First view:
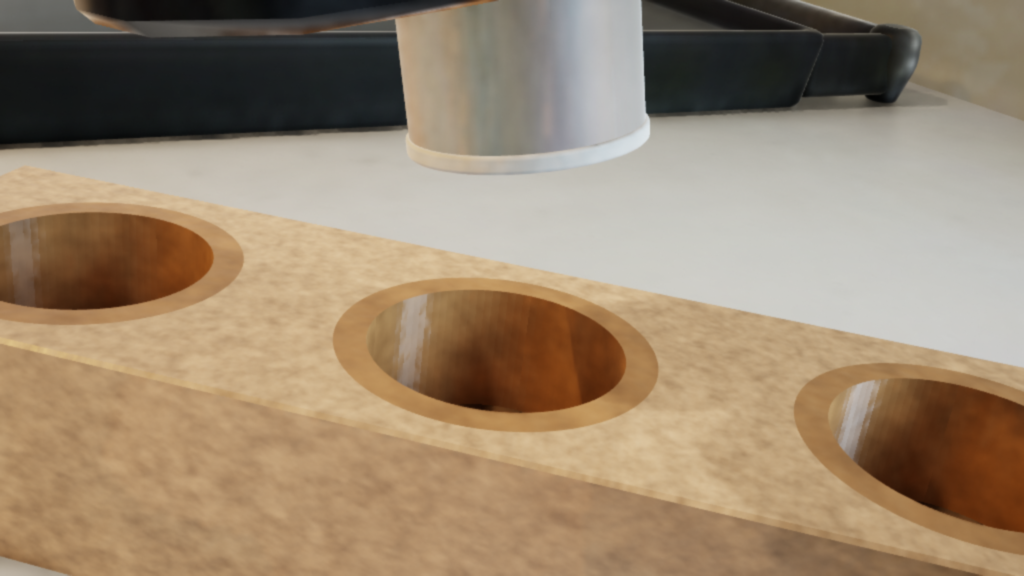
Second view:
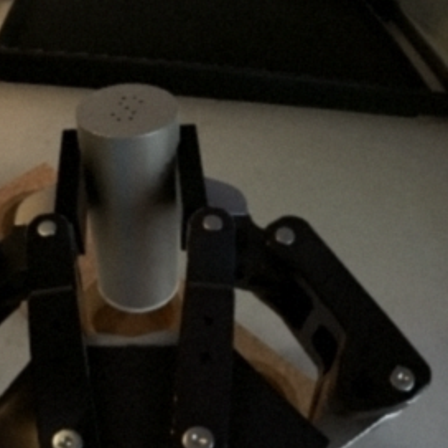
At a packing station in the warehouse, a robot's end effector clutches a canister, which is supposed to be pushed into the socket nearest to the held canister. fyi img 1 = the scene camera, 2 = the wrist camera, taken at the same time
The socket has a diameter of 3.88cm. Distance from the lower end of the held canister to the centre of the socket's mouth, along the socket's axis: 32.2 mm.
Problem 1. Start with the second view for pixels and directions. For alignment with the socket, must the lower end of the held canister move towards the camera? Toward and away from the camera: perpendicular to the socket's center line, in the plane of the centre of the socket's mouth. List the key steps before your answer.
The second view: bottom at [138, 280], socket at [132, 312]
The first view: bottom at [528, 141], socket at [497, 345]
Let g be the gap along the axis, d the offset away from the second view's camera, and s the offset to the right in the second view
s ≈ 0.0 mm
In the second view it looks 13.3 mm out along the axis: 0.48 g + 0.88 d = 13.3
In the first view it looks 27.7 mm out along the axis: 0.89 g + 0.42 d + 0.18 s = 27.7
Solving: g = 32.3 mm, d = -2.5 mm
Answer: No
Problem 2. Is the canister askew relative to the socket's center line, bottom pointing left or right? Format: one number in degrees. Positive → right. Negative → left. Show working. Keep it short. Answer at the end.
Bottom at [138, 280]
50 mm back along its center line: [131, 184]
If it were straight, that would be at [153, 199]
The difference has a component of 24.3 px left
At about 3.01 px/mm, that's 24.3 / 3.01 = 8.1 mm
Its top leans asin(8.1 / 50) = 9° that way, so its bottom points right
Answer: 9
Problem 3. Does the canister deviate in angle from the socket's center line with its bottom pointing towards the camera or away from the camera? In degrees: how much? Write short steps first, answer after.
Bottom at [138, 280]
50 mm back along its center line: [131, 184]
If it were straight, that would be at [153, 199]
The difference has a component of 12.5 px away from the camera
At about 2.23 px/mm, that's 12.5 / 2.23 = 5.6 mm
Its top leans asin(5.6 / 50) = 6° that way, so its bottom points towards the camera
Answer: 6° towards
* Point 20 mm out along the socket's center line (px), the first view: [511, 219]
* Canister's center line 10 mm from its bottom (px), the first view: [522, 67]
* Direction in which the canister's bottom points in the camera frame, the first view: [0.08, 0.93, 0.36]
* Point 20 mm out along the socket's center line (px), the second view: [136, 290]
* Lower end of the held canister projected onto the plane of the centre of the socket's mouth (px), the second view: [131, 316]
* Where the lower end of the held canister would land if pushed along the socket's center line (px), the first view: [502, 352]
